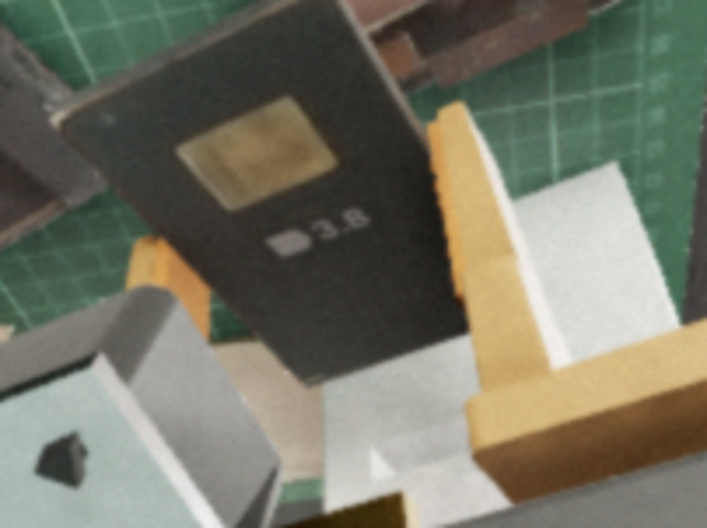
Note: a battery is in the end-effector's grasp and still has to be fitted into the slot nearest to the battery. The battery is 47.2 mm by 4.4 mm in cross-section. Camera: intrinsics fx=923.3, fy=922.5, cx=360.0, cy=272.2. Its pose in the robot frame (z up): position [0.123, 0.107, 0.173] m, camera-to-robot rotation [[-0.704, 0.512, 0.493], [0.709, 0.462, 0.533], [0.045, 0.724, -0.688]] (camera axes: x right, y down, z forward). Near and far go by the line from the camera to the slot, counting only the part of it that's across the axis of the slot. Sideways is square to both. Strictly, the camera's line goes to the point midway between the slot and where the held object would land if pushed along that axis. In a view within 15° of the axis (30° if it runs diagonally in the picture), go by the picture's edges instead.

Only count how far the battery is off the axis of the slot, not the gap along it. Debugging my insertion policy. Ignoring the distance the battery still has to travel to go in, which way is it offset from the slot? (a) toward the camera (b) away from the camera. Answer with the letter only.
b
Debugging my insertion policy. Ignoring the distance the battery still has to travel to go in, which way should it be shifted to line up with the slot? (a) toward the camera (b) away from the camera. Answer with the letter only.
a
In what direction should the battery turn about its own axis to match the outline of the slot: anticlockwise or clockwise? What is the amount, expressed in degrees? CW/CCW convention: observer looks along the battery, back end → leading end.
1.4 degrees anticlockwise
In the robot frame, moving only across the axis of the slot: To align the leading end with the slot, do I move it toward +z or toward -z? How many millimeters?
1.9 mm +z
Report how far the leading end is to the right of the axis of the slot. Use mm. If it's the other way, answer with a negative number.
-0.8
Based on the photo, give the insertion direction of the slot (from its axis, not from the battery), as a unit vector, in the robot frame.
[0.31, 0.95, 0.00]
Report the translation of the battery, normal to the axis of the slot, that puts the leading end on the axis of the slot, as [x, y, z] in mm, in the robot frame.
[-1.7, 0.5, 1.9]
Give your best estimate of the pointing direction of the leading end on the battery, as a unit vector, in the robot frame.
[0.30, 0.95, 0.00]
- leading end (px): x=411, y=346
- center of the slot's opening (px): x=480, y=429
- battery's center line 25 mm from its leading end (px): x=351, y=268
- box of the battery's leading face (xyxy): [305, 299, 528, 390]
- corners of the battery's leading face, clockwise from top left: x=306, y=373, x=525, y=299, x=528, y=317, x=305, y=390
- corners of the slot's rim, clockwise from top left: x=370, y=446, x=593, y=375, x=603, y=411, x=372, y=481
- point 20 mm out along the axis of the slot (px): x=443, y=380
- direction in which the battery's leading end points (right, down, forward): [0.46, 0.60, 0.66]
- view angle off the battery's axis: 43.5 degrees
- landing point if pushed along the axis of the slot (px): x=471, y=424
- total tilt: 0.5 degrees
